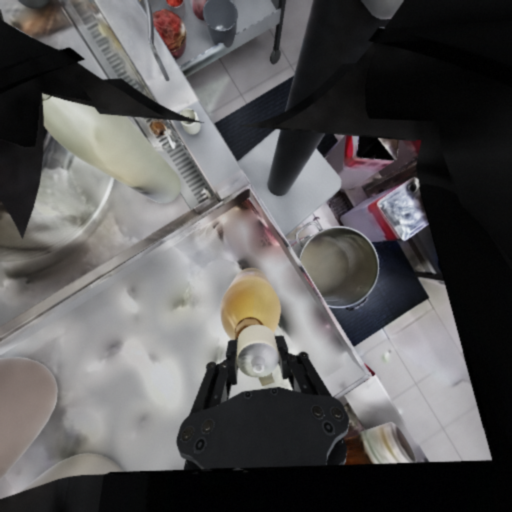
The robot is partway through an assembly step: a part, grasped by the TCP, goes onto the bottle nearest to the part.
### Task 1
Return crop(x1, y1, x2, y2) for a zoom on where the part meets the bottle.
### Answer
crop(210, 300, 310, 400)
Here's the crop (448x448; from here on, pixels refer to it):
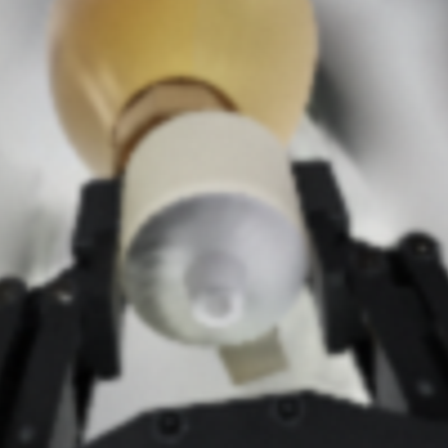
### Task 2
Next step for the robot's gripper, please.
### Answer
Tilt the part's rear end 11 degrees toward the camera, pivoting on its leading end. Move the part 6.6 mm left. Then guide it straight on.
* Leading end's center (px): (208,182)
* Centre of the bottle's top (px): (178,174)
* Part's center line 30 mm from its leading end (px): (217,301)
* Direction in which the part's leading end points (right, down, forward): [-0.05, -0.21, 0.98]
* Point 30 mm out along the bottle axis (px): (178,258)
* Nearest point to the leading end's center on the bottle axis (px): (178,184)
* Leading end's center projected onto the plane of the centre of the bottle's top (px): (207,171)
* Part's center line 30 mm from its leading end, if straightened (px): (215,271)
